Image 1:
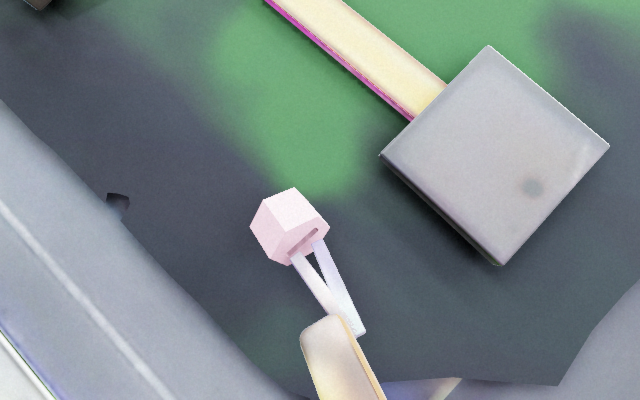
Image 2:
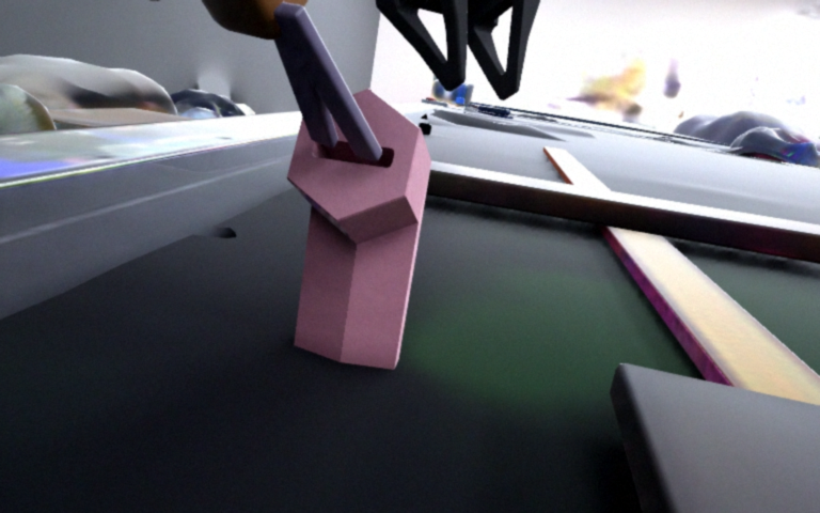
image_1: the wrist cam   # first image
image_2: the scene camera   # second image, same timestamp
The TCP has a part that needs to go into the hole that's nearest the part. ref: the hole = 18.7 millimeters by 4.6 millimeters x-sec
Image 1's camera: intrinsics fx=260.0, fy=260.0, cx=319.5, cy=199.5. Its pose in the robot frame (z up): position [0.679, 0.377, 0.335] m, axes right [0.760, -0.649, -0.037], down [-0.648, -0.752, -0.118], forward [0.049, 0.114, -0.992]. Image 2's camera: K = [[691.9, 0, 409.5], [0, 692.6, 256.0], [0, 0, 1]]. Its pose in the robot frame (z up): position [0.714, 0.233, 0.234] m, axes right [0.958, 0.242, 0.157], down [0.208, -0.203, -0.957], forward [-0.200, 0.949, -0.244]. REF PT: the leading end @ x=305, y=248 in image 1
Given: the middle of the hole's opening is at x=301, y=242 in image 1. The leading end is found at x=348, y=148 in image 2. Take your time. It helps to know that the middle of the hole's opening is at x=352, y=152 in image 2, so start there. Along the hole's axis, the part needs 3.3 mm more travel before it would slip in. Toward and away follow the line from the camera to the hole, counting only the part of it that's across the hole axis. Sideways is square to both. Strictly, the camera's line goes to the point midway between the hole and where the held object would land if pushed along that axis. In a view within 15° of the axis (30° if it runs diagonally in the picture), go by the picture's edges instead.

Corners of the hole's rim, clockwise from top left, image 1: x=284, y=255, x=315, y=226, x=319, y=230, x=288, y=257
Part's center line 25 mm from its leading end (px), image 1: x=329, y=296
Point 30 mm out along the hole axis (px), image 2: x=315, y=89
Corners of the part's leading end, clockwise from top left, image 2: x=319, y=133, x=385, y=152, x=378, y=164, x=313, y=144
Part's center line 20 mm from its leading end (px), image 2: x=317, y=90
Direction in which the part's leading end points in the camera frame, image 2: [0.22, 0.43, 0.88]
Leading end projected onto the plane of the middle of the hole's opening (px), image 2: x=351, y=154
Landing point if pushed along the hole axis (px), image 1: x=302, y=242
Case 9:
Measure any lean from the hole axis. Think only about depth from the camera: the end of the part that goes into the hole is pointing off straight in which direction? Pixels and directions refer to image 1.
Away from the camera
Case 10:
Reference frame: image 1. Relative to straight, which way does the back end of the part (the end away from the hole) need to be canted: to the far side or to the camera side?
Far side
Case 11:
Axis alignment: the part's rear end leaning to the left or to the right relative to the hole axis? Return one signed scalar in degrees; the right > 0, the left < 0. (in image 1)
-8
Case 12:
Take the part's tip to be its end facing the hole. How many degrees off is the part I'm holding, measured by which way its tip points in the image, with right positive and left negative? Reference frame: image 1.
8°
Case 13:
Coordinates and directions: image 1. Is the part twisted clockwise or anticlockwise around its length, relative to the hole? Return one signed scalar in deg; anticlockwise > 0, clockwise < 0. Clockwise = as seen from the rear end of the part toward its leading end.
-11
